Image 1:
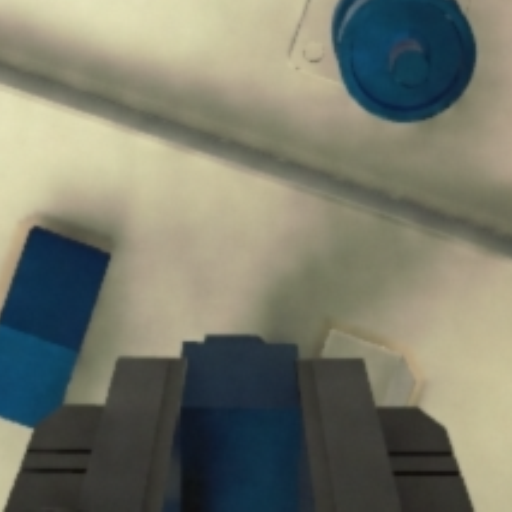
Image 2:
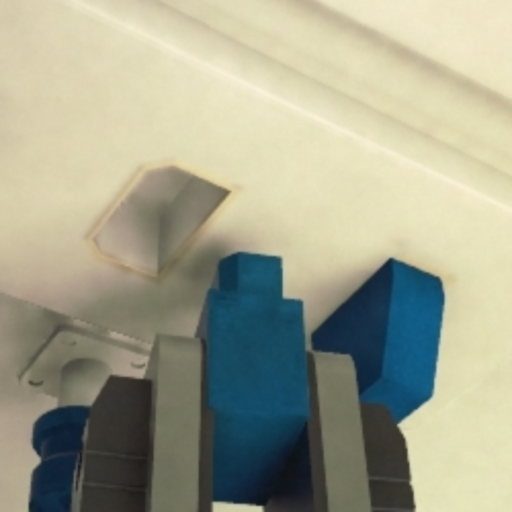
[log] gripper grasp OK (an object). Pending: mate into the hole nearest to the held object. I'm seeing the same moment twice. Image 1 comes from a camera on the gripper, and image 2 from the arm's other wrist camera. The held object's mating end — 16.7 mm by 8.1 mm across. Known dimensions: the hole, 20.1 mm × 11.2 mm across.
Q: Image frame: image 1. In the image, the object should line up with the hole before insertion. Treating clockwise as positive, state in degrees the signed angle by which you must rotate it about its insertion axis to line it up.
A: +19°
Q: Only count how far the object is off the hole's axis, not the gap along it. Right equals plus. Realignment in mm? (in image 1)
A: 11.7 mm
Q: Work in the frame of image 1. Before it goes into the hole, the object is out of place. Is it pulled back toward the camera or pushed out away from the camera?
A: Pulled back
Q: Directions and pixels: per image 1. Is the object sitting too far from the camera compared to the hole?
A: No
